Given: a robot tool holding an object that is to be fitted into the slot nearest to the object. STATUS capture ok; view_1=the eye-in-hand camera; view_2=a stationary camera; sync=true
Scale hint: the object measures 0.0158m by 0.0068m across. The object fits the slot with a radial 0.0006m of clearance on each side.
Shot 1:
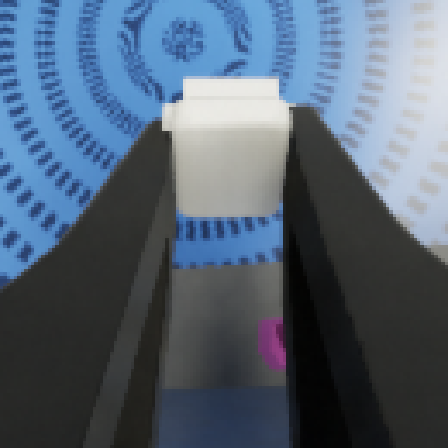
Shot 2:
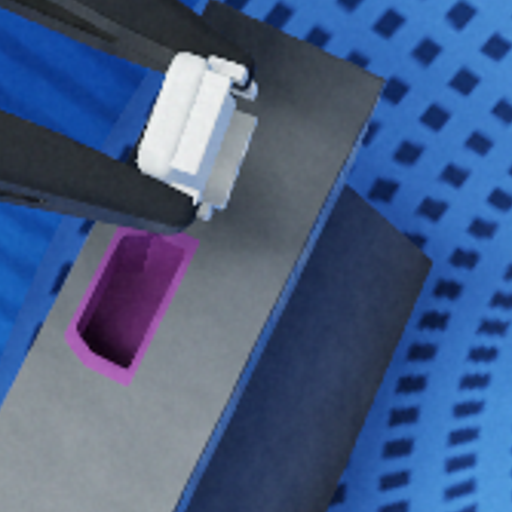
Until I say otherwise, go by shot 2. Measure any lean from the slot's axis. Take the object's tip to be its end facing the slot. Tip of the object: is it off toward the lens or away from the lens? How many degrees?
Away from the lens, 13°
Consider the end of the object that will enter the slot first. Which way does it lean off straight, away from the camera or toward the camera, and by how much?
Away from the camera, 13°
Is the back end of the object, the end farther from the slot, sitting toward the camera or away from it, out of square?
Toward the camera
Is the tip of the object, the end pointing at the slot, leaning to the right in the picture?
Yes
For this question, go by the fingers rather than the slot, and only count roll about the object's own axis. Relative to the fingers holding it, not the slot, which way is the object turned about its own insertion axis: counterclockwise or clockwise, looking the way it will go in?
Counterclockwise
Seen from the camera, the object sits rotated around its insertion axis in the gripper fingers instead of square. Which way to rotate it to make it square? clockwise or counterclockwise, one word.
clockwise
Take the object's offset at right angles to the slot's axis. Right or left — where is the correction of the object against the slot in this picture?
Left
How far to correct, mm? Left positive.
5.3 mm
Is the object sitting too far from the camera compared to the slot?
Yes
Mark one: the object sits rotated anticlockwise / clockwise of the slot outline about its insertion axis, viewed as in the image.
anticlockwise
